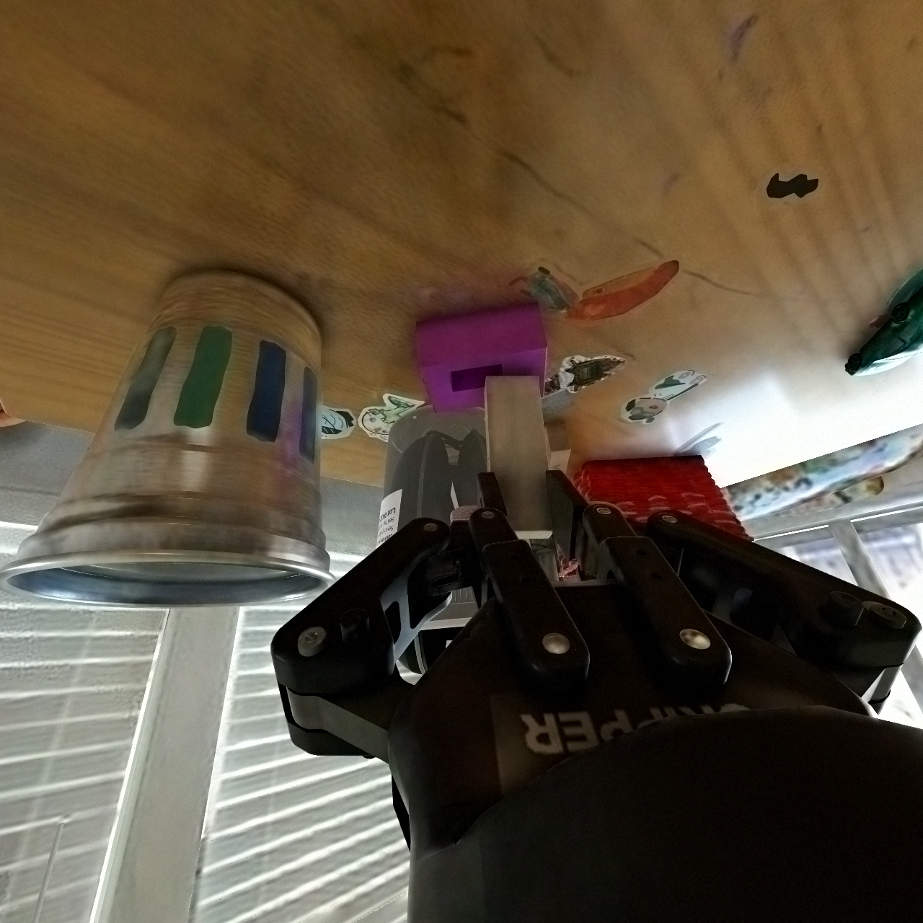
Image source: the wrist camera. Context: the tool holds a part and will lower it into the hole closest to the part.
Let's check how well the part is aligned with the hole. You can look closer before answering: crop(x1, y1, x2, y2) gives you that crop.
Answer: crop(380, 310, 690, 620)
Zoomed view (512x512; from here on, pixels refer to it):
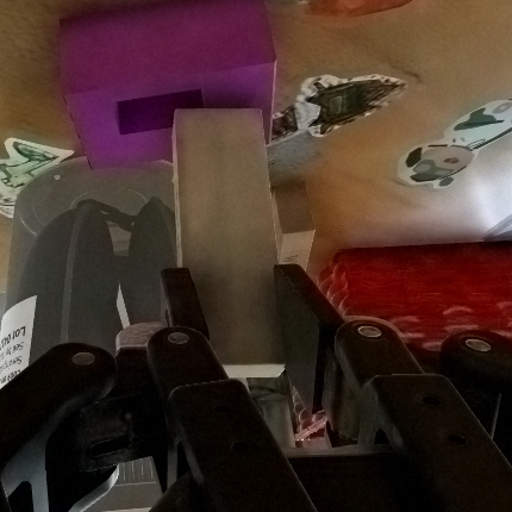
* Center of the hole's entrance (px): (160, 112)
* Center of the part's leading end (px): (215, 122)
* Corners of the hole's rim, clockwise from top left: (110, 102), (203, 88), (206, 122), (120, 135)
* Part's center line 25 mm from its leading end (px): (220, 195)
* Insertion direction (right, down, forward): [-0.07, -0.90, 0.43]
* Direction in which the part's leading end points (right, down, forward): [-0.01, -0.91, 0.41]
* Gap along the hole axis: 4.6 mm
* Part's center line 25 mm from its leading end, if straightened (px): (226, 193)
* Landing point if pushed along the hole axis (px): (213, 109)
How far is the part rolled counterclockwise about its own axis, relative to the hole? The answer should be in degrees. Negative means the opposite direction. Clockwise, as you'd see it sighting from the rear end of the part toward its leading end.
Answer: -8.9
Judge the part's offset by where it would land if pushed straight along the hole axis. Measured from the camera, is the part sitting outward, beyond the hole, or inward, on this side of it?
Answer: Outward
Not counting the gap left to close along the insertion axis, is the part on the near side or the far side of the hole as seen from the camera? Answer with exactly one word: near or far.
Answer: far
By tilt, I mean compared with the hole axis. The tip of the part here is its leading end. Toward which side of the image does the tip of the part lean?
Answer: Right
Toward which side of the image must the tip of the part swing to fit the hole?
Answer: Left
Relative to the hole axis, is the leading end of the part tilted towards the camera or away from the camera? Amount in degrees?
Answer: 1.2° towards
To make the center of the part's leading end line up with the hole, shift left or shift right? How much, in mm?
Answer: 16.0 mm left
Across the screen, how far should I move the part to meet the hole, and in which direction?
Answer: 16.0 mm to the left
